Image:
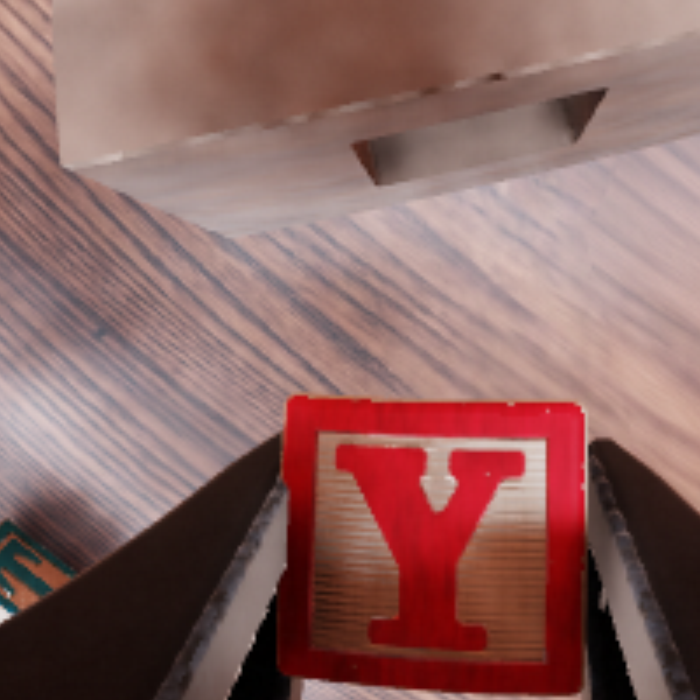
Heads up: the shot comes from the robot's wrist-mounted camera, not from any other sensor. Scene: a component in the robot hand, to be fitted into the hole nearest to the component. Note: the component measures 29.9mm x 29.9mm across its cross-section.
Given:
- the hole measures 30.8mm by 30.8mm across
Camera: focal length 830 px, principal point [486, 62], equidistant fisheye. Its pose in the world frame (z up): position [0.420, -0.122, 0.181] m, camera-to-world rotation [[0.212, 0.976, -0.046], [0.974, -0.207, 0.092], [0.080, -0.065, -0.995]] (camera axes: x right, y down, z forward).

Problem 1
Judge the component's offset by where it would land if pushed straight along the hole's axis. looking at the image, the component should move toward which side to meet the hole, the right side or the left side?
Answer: the right side
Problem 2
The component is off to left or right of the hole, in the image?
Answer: Left
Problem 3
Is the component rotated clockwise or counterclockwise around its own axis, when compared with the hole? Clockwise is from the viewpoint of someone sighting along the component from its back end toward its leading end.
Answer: counterclockwise
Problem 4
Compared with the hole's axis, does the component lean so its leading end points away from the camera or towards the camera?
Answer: away
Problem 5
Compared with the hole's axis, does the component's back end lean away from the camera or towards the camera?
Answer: towards
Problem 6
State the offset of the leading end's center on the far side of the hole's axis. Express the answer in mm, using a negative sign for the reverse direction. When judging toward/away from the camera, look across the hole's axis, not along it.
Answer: -11.9
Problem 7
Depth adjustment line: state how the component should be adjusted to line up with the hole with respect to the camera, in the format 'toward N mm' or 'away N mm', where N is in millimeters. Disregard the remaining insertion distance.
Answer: away 11.9 mm
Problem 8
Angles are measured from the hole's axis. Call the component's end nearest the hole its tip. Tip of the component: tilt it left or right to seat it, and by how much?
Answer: Left by 14°
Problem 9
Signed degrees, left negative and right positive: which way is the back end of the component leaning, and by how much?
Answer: -14°
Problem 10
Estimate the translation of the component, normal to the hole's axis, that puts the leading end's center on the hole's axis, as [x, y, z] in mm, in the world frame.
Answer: [3.0, 10.6, -11.3]
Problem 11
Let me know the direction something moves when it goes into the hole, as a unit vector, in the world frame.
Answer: [-0.97, 0.00, -0.25]
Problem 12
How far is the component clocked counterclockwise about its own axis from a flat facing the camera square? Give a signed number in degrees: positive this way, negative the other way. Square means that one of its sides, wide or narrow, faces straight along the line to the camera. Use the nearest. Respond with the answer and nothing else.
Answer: 8
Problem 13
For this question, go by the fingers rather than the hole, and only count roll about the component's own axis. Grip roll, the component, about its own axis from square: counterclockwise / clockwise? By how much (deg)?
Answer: counterclockwise, 7°
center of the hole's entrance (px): [478, 144]
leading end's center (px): [451, 404]
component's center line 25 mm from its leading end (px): [447, 618]
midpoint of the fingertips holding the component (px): [452, 516]
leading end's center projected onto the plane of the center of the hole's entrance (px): [393, 141]
